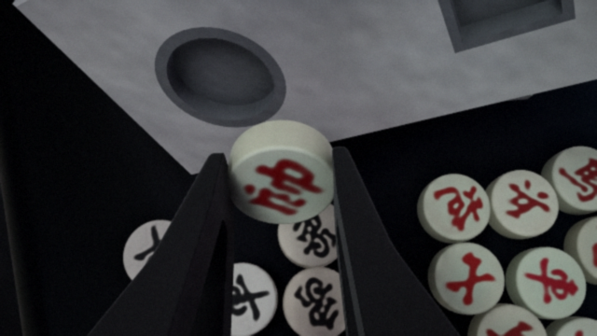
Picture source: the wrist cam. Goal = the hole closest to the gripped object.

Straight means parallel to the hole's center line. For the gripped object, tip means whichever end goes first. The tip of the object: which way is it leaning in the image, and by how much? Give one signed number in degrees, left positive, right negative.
5°
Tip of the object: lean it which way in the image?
Right
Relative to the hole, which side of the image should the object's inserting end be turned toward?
Right
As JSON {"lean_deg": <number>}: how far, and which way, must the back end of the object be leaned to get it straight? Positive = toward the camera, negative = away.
{"lean_deg": -11}
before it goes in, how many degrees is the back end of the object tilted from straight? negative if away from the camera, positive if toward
+11°
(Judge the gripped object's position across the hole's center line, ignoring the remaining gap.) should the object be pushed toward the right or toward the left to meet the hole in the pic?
toward the left
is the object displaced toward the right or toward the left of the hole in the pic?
toward the right
